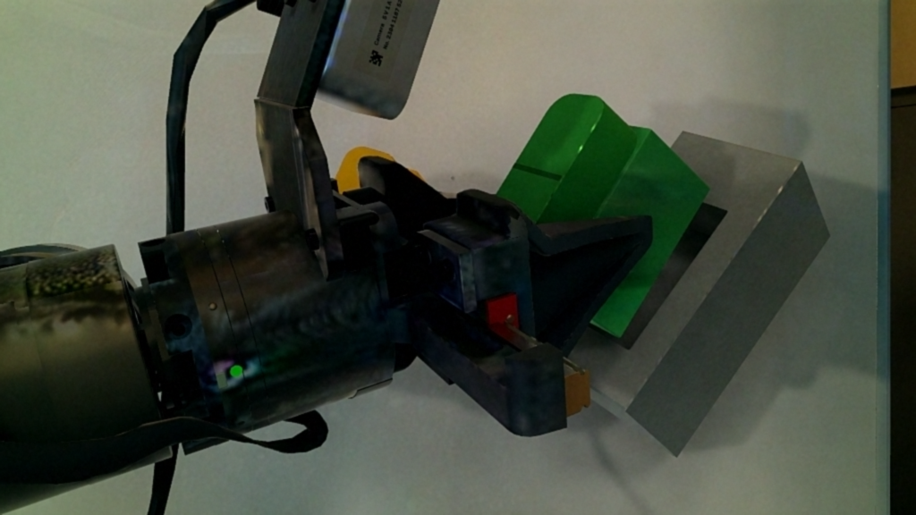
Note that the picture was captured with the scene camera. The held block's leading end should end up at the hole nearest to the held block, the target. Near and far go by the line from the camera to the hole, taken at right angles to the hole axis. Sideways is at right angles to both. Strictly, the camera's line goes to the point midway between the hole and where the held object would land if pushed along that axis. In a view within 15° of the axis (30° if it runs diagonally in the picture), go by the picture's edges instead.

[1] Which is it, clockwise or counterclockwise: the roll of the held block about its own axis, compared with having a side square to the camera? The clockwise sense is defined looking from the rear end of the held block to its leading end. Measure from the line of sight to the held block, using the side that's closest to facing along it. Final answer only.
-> Counterclockwise
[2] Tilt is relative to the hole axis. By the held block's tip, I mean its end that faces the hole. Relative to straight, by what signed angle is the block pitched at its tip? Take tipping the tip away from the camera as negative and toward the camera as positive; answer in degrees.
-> +6°
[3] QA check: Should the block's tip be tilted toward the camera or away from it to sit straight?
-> The tip should be tilted 6° away from the camera.
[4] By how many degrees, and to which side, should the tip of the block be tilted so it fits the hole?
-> 10° to the left
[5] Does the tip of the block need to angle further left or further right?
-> Further left
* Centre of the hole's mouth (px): [645, 264]
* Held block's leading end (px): [635, 251]
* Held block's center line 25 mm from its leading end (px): [595, 219]
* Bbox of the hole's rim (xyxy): [566, 187, 728, 350]
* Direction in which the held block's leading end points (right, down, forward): [0.71, 0.45, 0.54]
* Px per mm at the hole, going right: 2.7
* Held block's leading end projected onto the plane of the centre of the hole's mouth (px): [644, 263]
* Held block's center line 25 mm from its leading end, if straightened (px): [607, 215]
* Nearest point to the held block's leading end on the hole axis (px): [635, 252]
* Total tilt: 11°
